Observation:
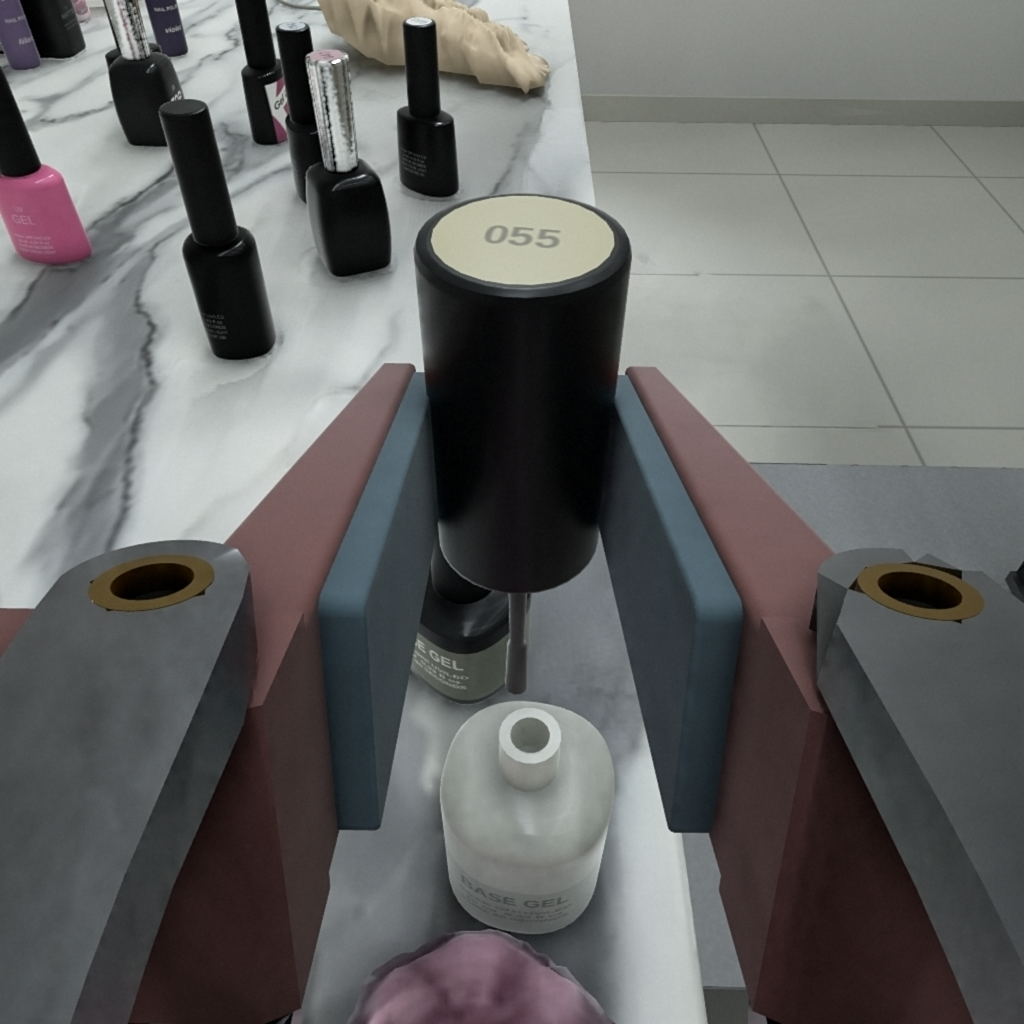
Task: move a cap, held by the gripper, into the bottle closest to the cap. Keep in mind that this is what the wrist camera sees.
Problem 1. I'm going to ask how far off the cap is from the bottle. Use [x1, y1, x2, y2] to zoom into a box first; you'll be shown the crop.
[390, 550, 650, 810]
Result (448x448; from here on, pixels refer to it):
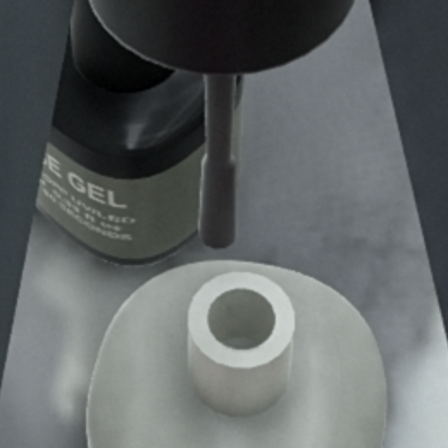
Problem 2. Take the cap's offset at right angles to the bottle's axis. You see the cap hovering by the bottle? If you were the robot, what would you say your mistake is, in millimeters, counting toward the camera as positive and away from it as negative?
-3 mm
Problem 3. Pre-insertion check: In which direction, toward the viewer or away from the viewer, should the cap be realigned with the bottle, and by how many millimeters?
Toward the viewer, 3 mm
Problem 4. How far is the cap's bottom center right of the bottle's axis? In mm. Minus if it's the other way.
-3
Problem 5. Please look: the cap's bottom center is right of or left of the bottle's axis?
Left
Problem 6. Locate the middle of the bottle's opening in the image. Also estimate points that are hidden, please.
(241, 318)
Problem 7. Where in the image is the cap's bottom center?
(218, 232)
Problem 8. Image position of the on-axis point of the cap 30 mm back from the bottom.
(220, 38)
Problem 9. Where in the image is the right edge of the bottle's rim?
(276, 320)
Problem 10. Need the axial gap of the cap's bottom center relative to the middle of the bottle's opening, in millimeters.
11 mm
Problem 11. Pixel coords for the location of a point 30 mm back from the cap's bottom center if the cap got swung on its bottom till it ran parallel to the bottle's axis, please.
(222, 38)
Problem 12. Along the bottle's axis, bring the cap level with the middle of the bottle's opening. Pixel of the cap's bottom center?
(216, 290)
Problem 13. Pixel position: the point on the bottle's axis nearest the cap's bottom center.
(244, 260)
